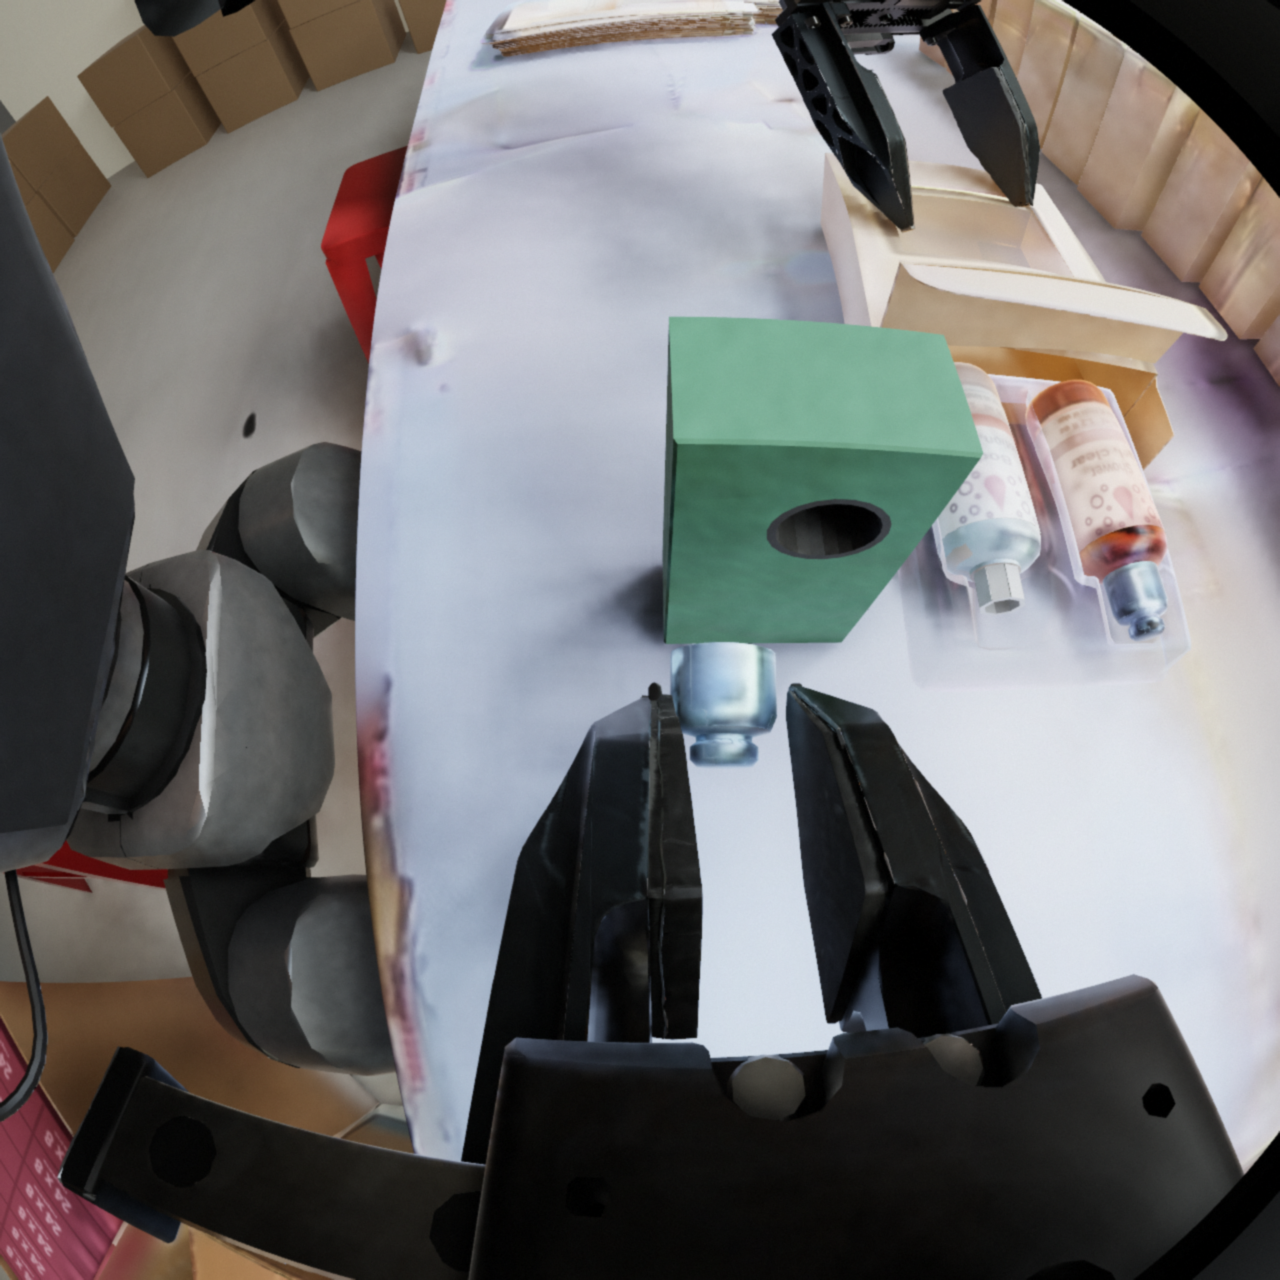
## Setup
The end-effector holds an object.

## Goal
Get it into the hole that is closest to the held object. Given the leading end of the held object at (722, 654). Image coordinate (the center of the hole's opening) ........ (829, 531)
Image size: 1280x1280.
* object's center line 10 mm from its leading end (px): (723, 714)
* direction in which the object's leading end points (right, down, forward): [0.01, -0.96, 0.27]
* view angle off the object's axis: 76°
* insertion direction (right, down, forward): [0.00, -0.94, 0.33]
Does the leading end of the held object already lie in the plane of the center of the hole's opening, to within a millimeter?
no
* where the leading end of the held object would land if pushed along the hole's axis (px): (717, 541)
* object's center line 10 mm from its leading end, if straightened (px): (725, 713)
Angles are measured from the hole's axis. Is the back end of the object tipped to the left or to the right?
left
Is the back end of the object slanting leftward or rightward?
It slants leftward.
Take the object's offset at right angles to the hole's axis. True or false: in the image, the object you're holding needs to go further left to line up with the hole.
False
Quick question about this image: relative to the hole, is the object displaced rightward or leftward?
It's displaced leftward.
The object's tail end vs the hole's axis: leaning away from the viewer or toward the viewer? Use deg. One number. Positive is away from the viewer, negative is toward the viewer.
4
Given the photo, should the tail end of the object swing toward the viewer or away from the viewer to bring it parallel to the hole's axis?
toward
